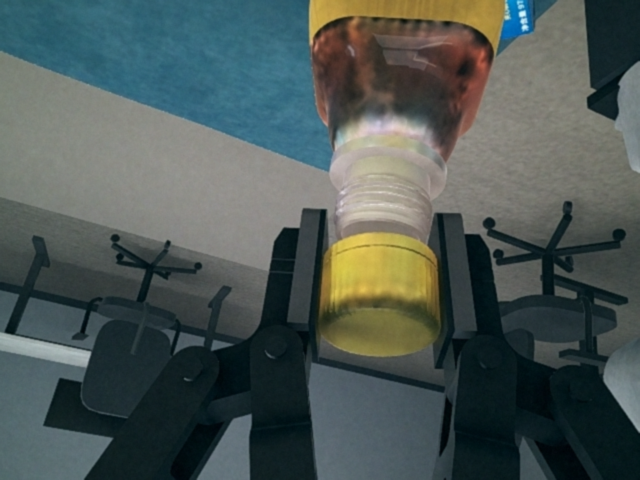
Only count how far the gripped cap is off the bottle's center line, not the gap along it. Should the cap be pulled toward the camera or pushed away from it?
pulled
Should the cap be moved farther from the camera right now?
No
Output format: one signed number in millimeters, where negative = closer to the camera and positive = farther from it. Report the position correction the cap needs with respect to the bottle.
-1.8
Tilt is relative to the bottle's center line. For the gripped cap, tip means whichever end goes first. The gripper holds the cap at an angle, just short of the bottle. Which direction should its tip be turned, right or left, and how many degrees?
Right, 5 degrees
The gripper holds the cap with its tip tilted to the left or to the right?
The tip is tilted to the left.
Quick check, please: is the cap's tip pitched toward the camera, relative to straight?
No
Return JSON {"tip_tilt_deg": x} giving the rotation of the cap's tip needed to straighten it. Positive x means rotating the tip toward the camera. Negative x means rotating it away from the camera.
{"tip_tilt_deg": 9}
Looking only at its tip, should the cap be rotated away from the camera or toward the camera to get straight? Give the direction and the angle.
Toward the camera, 9°
